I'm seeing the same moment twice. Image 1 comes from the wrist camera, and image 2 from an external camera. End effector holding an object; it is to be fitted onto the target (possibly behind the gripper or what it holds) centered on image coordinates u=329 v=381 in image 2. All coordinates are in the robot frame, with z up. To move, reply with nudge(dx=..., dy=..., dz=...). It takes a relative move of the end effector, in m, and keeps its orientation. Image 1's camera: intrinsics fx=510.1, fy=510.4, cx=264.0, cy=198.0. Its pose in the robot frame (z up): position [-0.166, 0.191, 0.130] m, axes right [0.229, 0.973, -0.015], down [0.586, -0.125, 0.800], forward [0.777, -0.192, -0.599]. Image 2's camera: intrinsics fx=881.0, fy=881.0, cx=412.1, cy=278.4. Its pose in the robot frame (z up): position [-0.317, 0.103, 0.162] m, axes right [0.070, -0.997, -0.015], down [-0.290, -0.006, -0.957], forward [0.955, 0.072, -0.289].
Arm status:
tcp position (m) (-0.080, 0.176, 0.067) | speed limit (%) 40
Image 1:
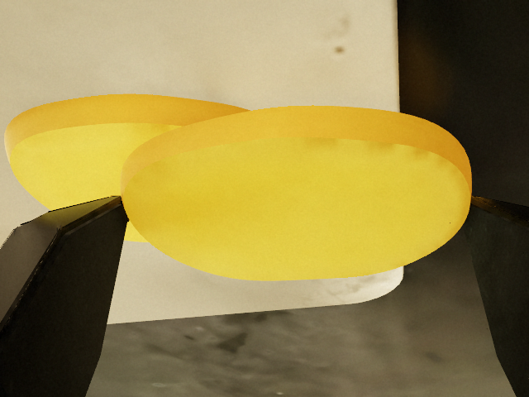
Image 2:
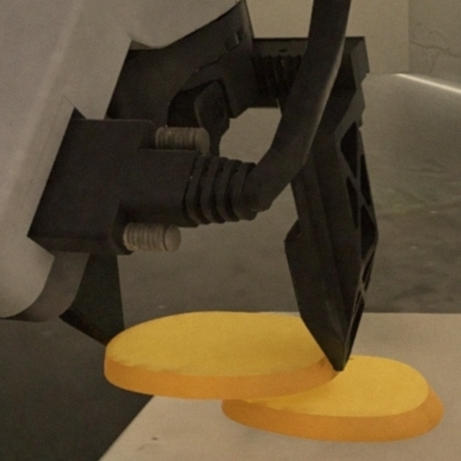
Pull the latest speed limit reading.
40%

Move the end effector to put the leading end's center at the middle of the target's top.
nudge(dx=-0.002, dy=-0.031, dz=-0.005)
